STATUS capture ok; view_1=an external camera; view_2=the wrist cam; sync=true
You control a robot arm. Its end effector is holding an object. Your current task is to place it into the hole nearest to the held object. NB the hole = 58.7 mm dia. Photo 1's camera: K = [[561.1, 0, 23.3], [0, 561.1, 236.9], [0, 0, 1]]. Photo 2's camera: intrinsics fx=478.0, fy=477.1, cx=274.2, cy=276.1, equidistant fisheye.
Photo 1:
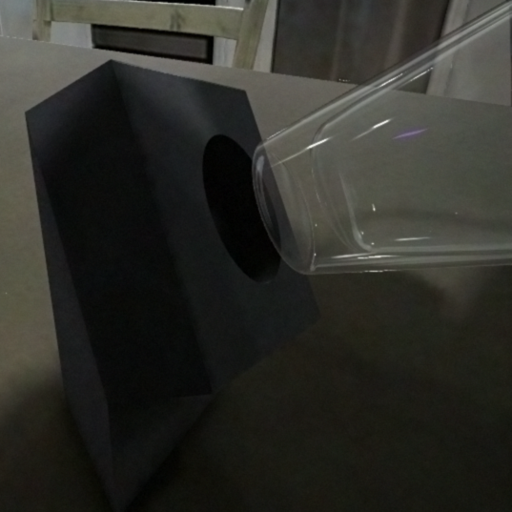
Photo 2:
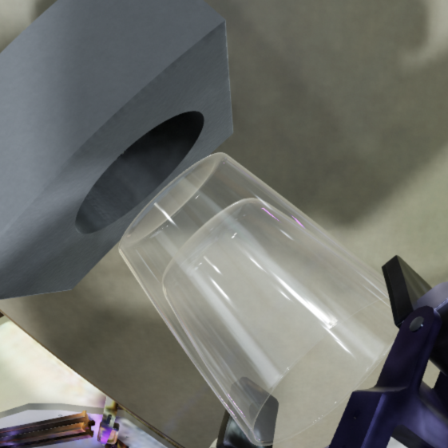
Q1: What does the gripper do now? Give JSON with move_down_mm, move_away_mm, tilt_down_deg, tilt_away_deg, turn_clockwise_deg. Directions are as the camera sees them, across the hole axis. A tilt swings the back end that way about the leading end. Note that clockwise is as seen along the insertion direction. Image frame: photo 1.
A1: {"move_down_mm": -4.2, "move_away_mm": -0.7, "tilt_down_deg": -1, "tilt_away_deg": 1, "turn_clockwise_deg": 0}
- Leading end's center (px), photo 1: (284, 206)
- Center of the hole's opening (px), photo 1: (244, 207)
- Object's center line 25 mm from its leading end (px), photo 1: (359, 184)
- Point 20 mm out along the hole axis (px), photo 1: (298, 189)
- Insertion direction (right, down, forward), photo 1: [-0.68, 0.27, 0.68]
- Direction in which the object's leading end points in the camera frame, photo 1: [-0.68, 0.26, 0.69]
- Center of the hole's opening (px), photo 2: (141, 174)
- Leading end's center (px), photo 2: (170, 201)
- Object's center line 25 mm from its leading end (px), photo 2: (219, 253)
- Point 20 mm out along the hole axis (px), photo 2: (179, 215)
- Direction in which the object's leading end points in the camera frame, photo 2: [-0.68, -0.73, -0.07]
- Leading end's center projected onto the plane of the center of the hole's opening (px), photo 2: (145, 174)
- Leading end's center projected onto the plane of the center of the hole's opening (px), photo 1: (248, 217)

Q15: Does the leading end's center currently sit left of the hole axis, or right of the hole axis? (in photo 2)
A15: Right

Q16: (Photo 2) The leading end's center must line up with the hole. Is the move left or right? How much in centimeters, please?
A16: 0.10 cm left

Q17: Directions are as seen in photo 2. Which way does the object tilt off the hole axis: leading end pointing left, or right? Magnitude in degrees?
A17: 0 deg

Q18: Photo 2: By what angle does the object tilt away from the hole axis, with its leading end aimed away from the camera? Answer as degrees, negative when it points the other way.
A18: -1
